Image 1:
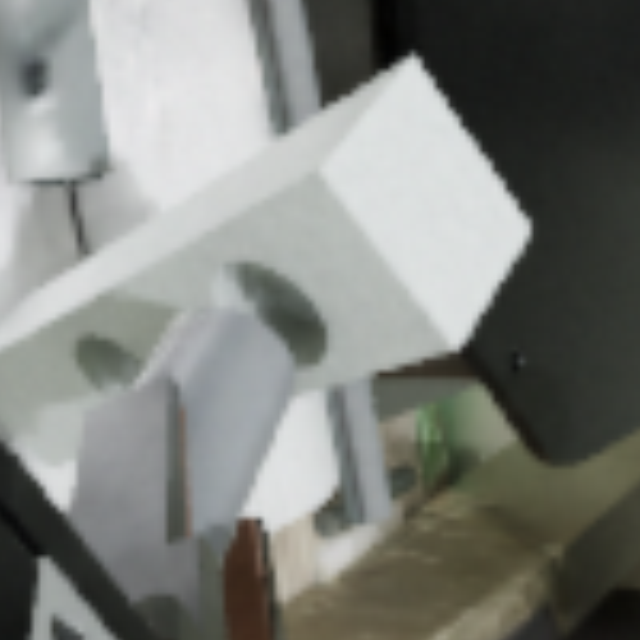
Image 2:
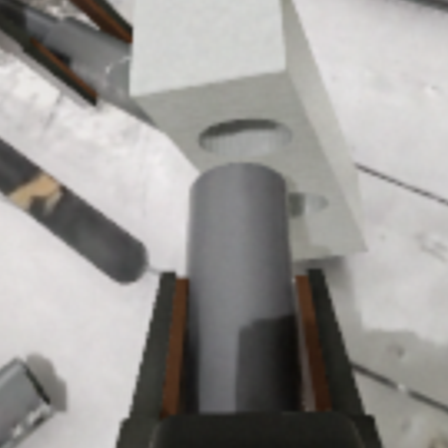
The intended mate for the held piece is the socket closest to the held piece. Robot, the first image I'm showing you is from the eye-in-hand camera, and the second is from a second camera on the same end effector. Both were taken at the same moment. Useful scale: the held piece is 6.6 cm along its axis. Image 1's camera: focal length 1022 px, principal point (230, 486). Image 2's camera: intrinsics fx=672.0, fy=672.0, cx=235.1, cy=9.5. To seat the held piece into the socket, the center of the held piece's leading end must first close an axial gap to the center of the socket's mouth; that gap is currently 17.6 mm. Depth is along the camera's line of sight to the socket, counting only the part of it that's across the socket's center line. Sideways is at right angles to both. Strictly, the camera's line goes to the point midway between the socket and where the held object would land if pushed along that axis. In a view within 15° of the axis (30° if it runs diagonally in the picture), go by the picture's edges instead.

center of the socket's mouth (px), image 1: (268, 317)
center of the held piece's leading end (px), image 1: (231, 362)
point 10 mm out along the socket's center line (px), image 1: (245, 348)
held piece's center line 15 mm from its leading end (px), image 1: (207, 412)
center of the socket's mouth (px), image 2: (245, 138)
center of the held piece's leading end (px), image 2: (238, 191)
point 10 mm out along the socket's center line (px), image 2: (246, 170)
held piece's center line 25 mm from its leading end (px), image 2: (240, 273)
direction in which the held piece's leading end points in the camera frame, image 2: [-0.02, -0.63, 0.78]
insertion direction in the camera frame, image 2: [-0.04, -0.81, 0.58]
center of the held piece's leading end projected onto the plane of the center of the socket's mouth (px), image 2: (236, 134)
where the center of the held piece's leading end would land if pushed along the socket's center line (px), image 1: (274, 305)
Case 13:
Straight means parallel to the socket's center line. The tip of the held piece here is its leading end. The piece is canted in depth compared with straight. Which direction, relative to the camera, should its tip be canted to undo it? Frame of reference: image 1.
Toward the camera
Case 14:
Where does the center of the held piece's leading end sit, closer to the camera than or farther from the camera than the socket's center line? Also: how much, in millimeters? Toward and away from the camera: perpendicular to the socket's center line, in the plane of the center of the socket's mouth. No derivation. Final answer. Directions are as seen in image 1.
4.1 mm closer
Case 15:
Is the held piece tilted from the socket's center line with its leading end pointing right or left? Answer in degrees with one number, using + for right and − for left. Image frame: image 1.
-8
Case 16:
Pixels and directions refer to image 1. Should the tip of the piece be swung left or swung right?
It should be swung right.
